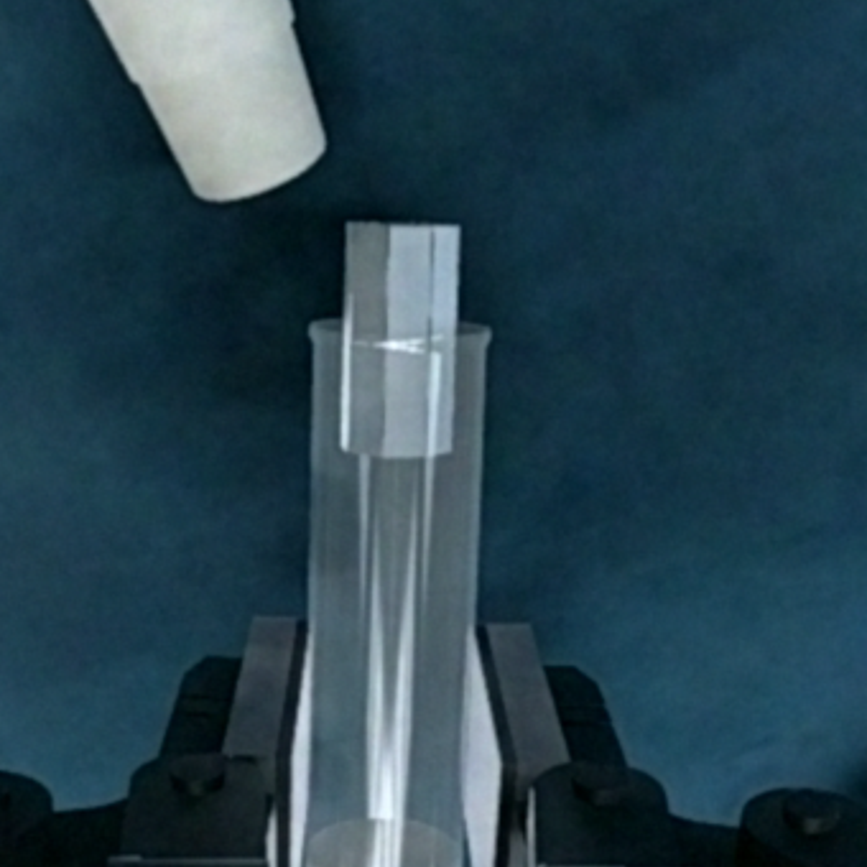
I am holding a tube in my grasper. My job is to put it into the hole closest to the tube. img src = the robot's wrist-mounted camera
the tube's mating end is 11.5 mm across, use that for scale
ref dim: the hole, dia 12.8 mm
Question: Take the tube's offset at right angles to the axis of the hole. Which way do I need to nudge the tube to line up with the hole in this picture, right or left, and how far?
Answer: Left, 11.9 mm
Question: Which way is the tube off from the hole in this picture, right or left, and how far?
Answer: Right, 11.9 mm
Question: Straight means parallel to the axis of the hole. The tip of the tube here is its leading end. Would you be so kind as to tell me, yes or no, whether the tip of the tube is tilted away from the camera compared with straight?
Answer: Yes
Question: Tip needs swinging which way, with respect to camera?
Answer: Toward the camera.
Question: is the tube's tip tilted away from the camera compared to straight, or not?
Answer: yes
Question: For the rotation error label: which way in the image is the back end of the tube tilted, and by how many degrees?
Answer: Left, 22°
